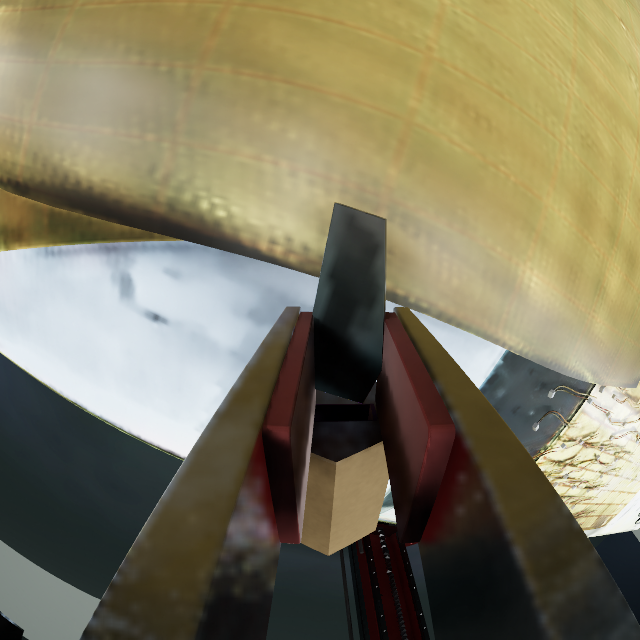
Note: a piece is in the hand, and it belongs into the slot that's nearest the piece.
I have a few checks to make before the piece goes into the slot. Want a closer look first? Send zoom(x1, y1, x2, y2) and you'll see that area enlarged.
zoom(200, 130, 500, 430)
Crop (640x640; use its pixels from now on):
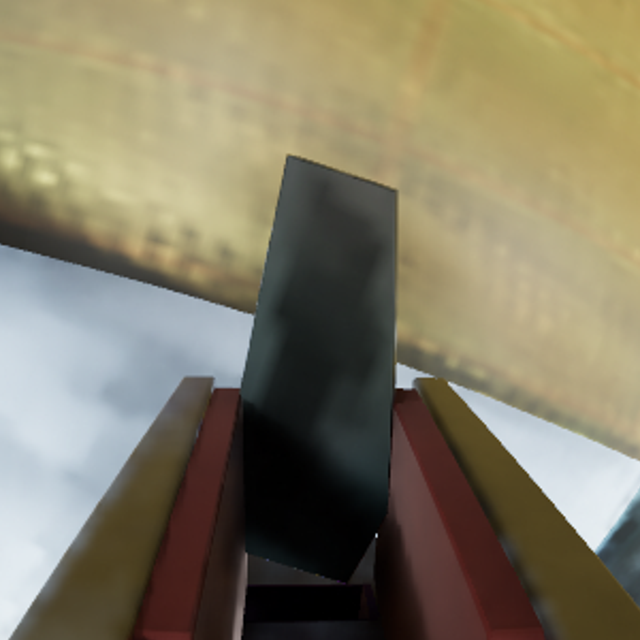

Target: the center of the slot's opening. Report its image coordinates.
(281, 602)

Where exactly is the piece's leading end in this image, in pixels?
(309, 572)

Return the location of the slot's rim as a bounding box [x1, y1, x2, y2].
[194, 585, 371, 619]

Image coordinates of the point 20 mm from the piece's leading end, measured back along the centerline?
(320, 402)

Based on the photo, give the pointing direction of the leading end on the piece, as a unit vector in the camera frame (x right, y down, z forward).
[-0.02, 0.94, 0.35]

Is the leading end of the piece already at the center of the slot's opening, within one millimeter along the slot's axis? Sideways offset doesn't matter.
no

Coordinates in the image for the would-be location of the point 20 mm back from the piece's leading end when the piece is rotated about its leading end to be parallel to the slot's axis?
(321, 403)

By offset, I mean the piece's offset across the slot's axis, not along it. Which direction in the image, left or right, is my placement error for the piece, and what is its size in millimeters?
Right, 2.9 mm

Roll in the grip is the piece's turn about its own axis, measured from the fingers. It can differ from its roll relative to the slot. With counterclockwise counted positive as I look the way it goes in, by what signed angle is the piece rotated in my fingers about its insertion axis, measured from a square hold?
-14°

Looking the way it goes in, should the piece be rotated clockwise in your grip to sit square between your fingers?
No

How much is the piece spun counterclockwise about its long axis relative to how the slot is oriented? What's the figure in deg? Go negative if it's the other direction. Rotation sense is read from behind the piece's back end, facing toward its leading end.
-17

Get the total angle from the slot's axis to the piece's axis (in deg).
0
